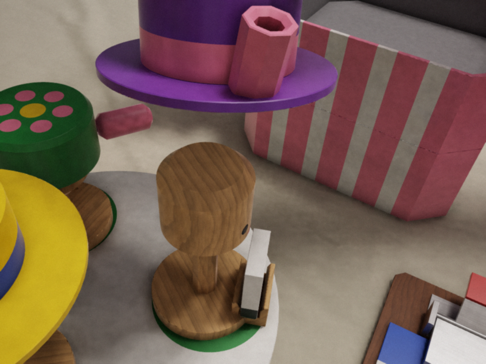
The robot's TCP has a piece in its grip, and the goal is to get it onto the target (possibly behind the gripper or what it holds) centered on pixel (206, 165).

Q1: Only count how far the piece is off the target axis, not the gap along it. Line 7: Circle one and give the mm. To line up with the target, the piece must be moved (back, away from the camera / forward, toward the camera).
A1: Forward, toward the camera, 3.3 mm
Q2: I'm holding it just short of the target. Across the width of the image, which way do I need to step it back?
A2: To the left.
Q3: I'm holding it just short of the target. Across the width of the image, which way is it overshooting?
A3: To the right.
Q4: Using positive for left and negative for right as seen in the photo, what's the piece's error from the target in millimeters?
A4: -3.4 mm
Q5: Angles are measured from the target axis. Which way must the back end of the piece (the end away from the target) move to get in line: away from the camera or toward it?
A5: Toward it
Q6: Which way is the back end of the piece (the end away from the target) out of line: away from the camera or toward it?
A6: Away from the camera
